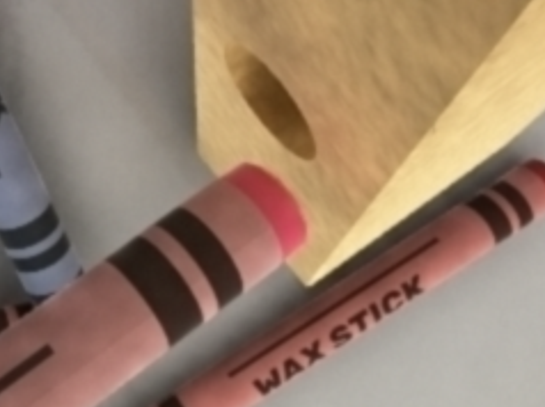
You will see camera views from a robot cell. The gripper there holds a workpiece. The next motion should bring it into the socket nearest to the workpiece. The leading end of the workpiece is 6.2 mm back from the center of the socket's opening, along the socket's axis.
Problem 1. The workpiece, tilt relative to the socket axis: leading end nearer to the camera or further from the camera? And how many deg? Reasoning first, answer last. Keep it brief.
If it were straight, the workpiece would be seen about 78° from end-on
It's seen about 67° from end-on
Its back end leans 78 - 67 = 11° nearer to the camera, so its leading end points further from the camera
Answer: further, 11°

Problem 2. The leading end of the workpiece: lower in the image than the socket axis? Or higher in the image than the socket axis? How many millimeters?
lower, 6.9 mm

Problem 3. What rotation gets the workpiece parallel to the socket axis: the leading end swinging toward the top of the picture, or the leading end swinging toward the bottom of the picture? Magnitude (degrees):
0°

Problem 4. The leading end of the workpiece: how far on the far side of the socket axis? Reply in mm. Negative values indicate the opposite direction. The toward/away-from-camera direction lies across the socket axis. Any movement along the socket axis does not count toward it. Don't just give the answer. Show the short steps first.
Leading end at (274, 201), socket at (268, 102)
Gap along the axis ≈ 6.2 mm
Pushed straight in, it lands at (338, 154)
Its miss has a component of 23.6 px nearer to the camera
Scale that way ≈ 3.5 px/mm
Offset = 23.6 / 3.5 = 6.7 mm
Answer: -6.7

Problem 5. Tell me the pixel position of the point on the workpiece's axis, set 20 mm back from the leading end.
(68, 353)

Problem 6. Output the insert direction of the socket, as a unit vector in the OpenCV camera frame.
[0.81, -0.59, -0.01]

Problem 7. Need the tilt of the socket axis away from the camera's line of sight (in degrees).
75°

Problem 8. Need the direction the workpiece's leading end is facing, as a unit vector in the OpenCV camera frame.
[0.81, -0.56, 0.18]

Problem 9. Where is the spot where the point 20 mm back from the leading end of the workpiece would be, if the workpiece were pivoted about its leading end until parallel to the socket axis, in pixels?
(67, 351)

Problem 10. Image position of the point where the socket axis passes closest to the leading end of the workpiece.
(210, 143)
